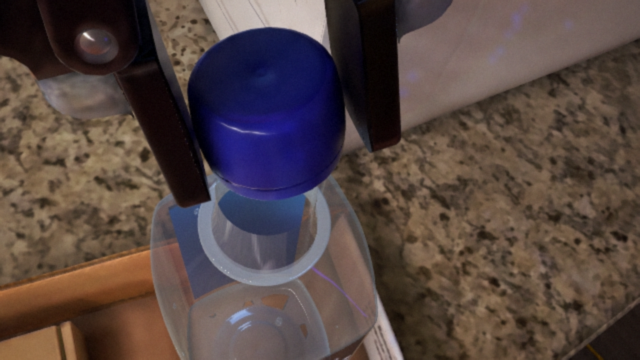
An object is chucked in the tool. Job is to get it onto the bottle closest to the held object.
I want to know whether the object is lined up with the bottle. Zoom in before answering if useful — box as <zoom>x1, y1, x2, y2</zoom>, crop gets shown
<zoom>170, 40, 410, 280</zoom>
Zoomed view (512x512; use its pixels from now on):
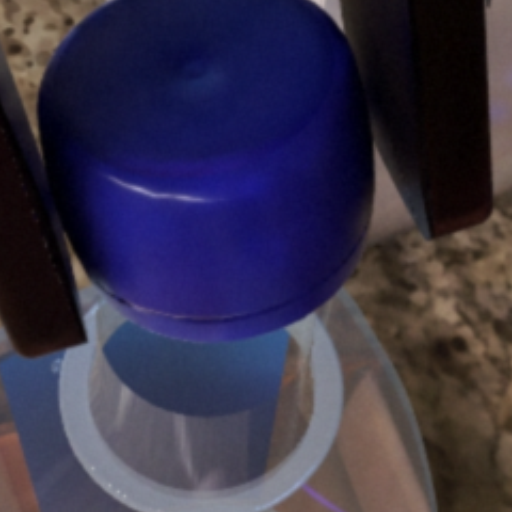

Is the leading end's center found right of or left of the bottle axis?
Right

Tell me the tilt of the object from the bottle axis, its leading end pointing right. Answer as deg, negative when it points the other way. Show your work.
Leading end at [226, 225]
20 mm back along its center line: [196, 87]
If it were straight, that would be at [234, 112]
The difference has a component of 39.0 px left
At about 11.15 px/mm, that's 39.0 / 11.15 = 3.5 mm
Its top leans asin(3.5 / 20) = 10° that way, so its leading end points right
=> 10

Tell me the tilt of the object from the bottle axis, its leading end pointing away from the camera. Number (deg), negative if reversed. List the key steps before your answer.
Leading end at [226, 225]
20 mm back along its center line: [196, 87]
If it were straight, that would be at [234, 112]
The difference has a component of 26.0 px farther from the camera
At about 9.11 px/mm, that's 26.0 / 9.11 = 2.9 mm
Its top leans asin(2.9 / 20) = 8° that way, so its leading end points closer to the camera
=> -8

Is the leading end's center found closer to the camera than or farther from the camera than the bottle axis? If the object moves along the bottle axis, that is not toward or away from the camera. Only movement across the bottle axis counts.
Farther

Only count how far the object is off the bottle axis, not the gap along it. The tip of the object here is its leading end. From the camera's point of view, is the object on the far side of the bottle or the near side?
The far side
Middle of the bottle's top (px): [206, 316]
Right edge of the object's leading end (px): [373, 218]
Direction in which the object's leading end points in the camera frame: [0.08, 0.58, 0.81]
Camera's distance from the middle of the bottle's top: 13.9 cm
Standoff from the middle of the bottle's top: 6.8 mm
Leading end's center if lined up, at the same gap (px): [208, 286]
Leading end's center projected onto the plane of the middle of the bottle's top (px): [224, 257]
